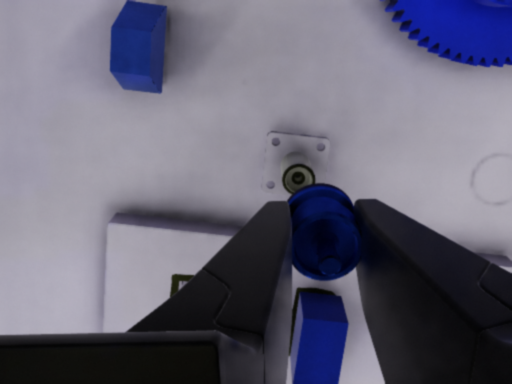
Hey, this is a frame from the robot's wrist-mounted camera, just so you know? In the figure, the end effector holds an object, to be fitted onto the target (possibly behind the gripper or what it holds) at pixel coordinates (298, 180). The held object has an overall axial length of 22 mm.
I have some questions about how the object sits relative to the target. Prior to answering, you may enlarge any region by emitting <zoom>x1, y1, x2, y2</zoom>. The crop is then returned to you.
<zoom>220, 130, 380, 290</zoom>
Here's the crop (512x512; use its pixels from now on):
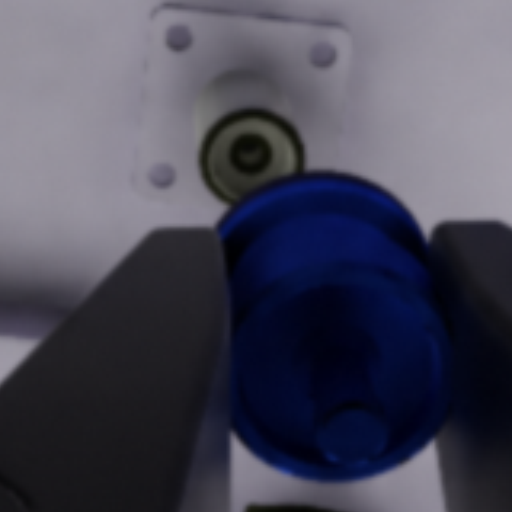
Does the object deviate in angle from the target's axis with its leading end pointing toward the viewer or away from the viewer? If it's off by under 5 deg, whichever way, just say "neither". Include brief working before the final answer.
Leading end at (314, 274)
20 mm back along its center line: (349, 416)
If it were straight, that would be at (348, 399)
The difference has a component of 16.9 px away from the viewer
At about 17.51 px/mm, that's 16.9 / 17.51 = 1.0 mm
Its back end leans asin(1.0 / 20) = 3° that way, so its leading end points toward the viewer
So: neither
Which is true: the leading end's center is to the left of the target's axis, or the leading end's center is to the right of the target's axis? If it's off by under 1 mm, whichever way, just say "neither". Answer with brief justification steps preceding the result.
Leading end at (314, 274), target at (252, 161)
Gap along the axis ≈ 30.4 mm
Pushed straight on, it lands at (279, 149)
Its miss has a component of 29.3 px to the right
Scale that way ≈ 12.66 px/mm
Offset = 29.3 / 12.66 = 2.3 mm
So: right
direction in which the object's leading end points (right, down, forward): [0.01, -0.33, 0.94]
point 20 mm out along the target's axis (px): (269, 239)
